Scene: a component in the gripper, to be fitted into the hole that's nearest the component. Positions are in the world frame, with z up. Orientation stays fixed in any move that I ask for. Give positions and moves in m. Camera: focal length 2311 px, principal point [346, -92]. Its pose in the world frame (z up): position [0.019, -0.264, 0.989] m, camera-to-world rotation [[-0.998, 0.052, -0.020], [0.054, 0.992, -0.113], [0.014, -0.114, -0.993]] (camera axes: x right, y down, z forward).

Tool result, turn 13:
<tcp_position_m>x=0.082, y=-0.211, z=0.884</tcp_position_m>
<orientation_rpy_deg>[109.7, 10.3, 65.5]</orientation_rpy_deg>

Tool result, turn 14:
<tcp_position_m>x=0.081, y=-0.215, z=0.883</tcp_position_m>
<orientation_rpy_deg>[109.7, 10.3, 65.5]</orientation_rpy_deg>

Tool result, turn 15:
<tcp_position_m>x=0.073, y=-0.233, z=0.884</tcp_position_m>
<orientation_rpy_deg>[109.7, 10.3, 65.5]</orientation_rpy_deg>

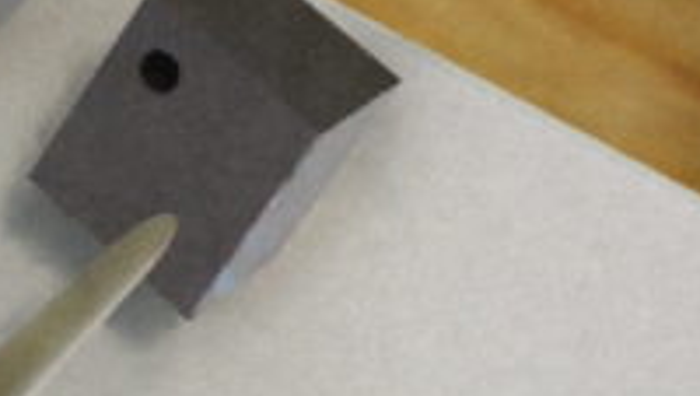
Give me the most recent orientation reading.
[109.7, 10.3, 65.5]
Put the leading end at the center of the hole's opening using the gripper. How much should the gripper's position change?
x=0.001, y=-0.021, z=-0.009
